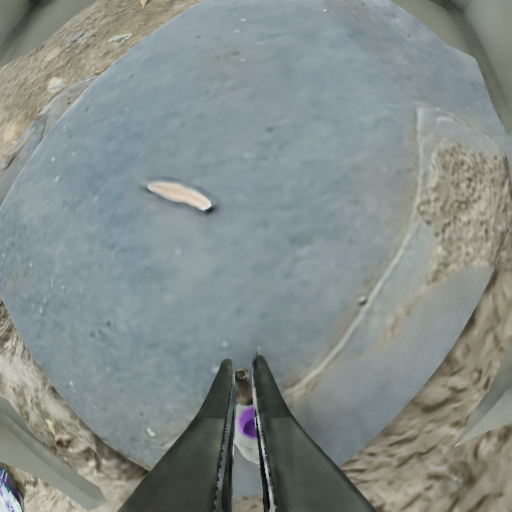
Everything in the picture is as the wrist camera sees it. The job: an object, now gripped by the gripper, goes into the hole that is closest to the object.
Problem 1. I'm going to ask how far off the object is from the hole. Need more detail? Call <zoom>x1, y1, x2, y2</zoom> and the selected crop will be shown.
<zoom>210, 360, 320, 470</zoom>
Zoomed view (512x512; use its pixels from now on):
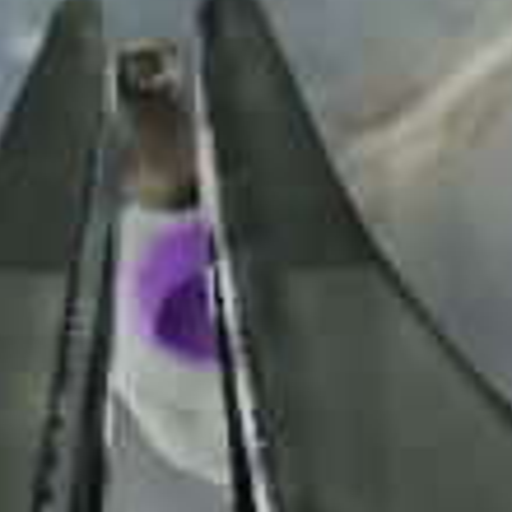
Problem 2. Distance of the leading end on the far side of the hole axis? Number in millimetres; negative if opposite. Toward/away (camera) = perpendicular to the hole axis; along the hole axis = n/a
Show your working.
Leading end at [177, 176], hole at [213, 289]
Gap along the axis ≈ 11.9 mm
Pushed straight in, it lands at [191, 223]
Its miss has a component of 69.1 px further from the camera
Scale that way ≈ 8.36 px/mm
Offset = 69.1 / 8.36 = 8.3 mm
=> 8.3
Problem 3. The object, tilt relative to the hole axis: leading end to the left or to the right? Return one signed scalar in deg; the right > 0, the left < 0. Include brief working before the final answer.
Leading end at [177, 176]
20 mm back along its center line: [148, 74]
If it were straight, that would be at [147, 75]
The difference has a component of 1.5 px to the right
At about 11.62 px/mm, that's 1.5 / 11.62 = 0.1 mm
Its back end leans asin(0.1 / 20) = 0° that way
=> 0
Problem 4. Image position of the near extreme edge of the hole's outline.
[234, 355]
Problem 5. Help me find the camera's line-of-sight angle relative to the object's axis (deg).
28
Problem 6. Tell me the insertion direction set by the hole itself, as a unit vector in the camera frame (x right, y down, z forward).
[0.11, 0.84, 0.54]
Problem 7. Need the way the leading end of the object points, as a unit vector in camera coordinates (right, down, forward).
[0.10, 0.84, 0.53]
